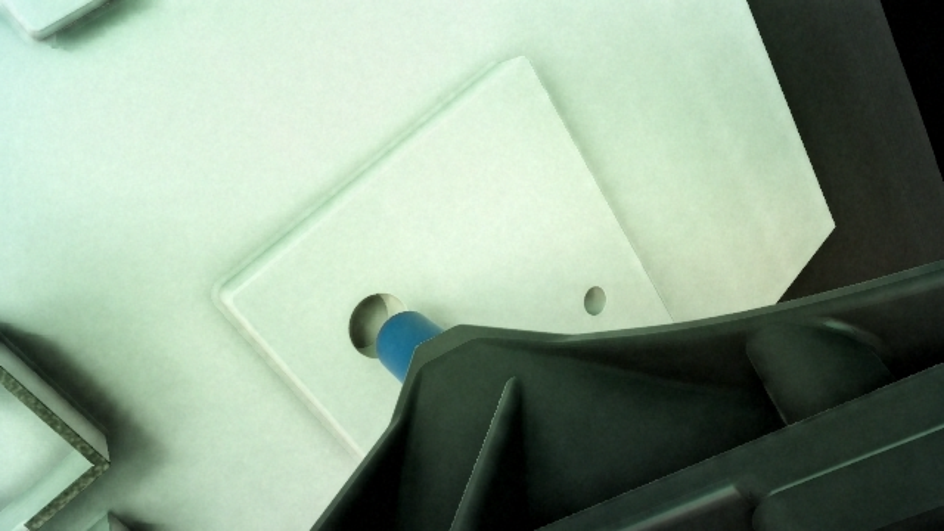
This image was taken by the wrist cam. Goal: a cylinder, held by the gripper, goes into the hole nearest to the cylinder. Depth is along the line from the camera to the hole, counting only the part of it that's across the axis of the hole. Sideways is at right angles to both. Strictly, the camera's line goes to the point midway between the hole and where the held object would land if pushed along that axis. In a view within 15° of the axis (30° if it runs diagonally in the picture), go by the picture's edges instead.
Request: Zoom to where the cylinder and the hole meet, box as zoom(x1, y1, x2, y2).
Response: zoom(330, 260, 480, 410)
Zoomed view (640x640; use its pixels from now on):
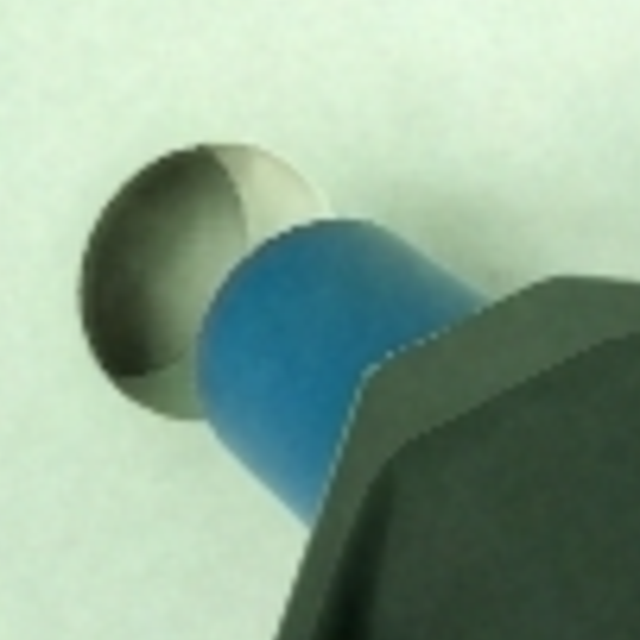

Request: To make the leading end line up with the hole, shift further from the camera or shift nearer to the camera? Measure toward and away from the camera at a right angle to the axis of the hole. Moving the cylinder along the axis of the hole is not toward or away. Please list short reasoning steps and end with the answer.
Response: Leading end at [323, 349], hole at [214, 282]
Gap along the axis ≈ 9.1 mm
Pushed straight in, it lands at [257, 323]
Its miss has a component of 55.3 px further from the camera
Scale that way ≈ 14.98 px/mm
Offset = 55.3 / 14.98 = 3.7 mm
So: Nearer

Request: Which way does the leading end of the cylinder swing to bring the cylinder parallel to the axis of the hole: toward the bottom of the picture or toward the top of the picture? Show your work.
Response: Leading end at [323, 349]
10 mm back along its center line: [389, 402]
If it were straight, that would be at [403, 380]
The difference has a component of 25.6 px toward the bottom of the picture
At about 18.32 px/mm, that's 25.6 / 18.32 = 1.4 mm
Its back end leans asin(1.4 / 10) = 8° that way, so its leading end points toward the top of the picture
So: Down

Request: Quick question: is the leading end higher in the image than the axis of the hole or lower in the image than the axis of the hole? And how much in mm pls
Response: Lower, 1.4 mm
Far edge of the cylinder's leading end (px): [436, 392]
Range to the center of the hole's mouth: 17.4 cm
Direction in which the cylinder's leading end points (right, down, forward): [-0.45, -0.19, 0.87]
